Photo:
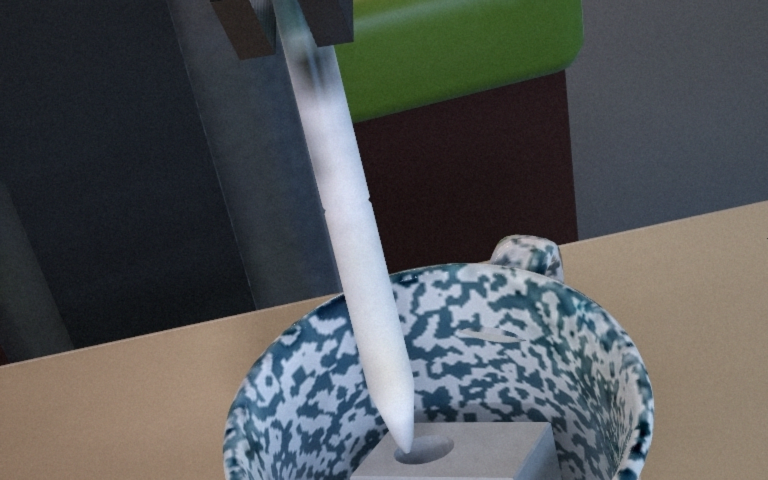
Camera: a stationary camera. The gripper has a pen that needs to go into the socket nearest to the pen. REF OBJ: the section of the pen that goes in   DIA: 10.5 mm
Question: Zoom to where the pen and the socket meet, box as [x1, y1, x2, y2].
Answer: [290, 230, 540, 480]
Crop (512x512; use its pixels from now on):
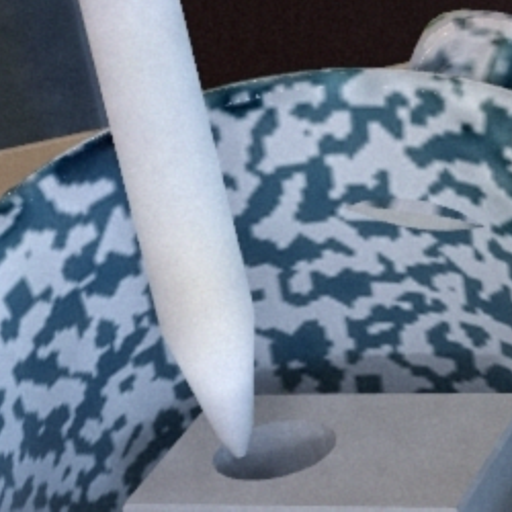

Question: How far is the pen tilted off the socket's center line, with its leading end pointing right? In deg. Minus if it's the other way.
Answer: 1

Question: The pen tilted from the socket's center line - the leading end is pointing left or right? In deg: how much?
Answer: right, 1°

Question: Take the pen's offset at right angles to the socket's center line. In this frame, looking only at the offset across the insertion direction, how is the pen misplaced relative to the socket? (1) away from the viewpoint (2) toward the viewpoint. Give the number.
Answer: 2

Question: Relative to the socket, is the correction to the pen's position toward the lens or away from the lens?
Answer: Away from the lens

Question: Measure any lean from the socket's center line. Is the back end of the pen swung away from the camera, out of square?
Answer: Yes

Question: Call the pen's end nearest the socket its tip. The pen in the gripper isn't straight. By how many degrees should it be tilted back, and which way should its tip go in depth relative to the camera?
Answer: 4°, tip away from the camera

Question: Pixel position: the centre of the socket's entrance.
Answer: (274, 449)

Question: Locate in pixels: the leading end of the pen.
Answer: (240, 455)

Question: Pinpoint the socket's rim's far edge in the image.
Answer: (268, 423)

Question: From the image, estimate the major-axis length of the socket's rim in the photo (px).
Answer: 127 px

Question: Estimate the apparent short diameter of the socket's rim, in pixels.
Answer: 55 px

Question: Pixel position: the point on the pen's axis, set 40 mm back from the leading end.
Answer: (158, 117)

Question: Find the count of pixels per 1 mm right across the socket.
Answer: 8.9

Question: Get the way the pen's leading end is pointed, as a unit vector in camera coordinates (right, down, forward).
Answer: [0.23, 0.95, 0.21]

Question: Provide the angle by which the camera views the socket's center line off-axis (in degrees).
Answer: 65°

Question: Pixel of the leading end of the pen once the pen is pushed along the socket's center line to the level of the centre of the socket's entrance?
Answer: (242, 463)
